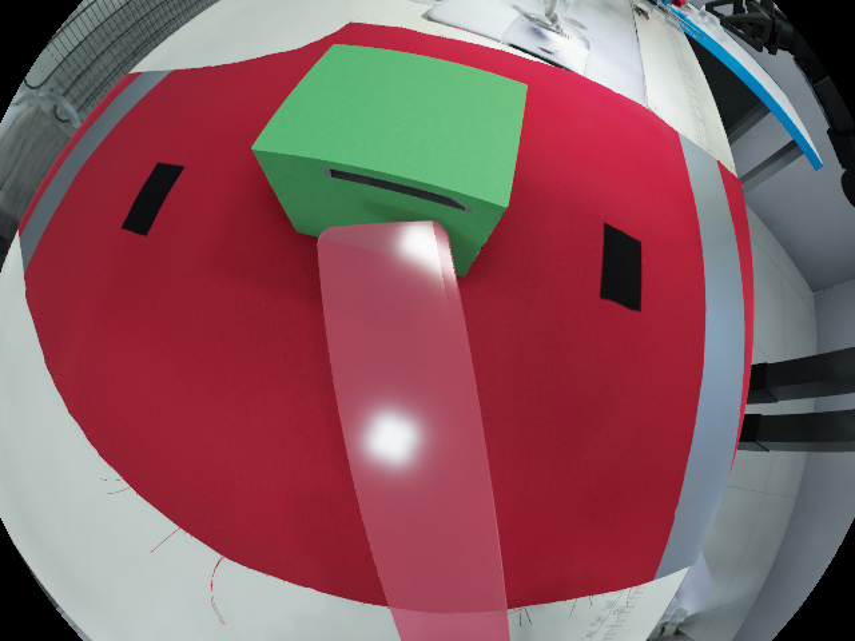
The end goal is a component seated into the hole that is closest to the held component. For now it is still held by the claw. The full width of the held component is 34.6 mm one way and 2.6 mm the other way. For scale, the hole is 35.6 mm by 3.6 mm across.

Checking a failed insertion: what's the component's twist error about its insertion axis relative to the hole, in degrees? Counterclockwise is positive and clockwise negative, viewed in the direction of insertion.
-11°
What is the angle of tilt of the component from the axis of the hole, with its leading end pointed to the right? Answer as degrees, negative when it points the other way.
-26
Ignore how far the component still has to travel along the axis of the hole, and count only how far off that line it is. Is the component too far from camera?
Yes
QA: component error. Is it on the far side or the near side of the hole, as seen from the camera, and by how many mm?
Far side, 7 mm
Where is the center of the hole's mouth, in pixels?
(396, 187)
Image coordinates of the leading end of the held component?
(383, 225)
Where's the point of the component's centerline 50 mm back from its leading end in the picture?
(415, 423)
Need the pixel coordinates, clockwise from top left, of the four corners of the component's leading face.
(320, 228), (441, 220), (438, 224), (321, 232)
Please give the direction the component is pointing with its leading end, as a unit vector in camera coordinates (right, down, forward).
[-0.17, -0.98, 0.12]
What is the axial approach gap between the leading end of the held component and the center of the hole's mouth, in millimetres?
8 mm
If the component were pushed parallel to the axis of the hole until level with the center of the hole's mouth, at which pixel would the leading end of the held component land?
(392, 201)
